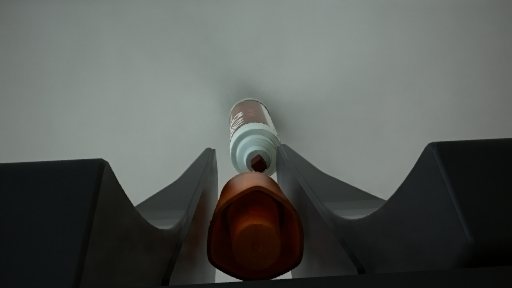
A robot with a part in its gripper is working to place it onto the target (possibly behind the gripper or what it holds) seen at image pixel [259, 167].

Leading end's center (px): x=251, y=202
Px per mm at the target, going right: 3.5
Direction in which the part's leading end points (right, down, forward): [-0.04, -0.18, 0.98]
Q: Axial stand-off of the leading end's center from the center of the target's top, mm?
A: Unclear when looking along the axis: roughly 23 to 39 mm. A look from the side would settle it.
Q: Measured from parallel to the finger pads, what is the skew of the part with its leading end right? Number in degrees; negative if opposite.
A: 0.2
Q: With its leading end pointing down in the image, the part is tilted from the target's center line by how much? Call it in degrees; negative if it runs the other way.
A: 0.0
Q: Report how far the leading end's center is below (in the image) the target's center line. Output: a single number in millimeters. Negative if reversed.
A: 2.1
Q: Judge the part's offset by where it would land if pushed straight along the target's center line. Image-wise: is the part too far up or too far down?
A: Too far down
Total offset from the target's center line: 3.7 mm
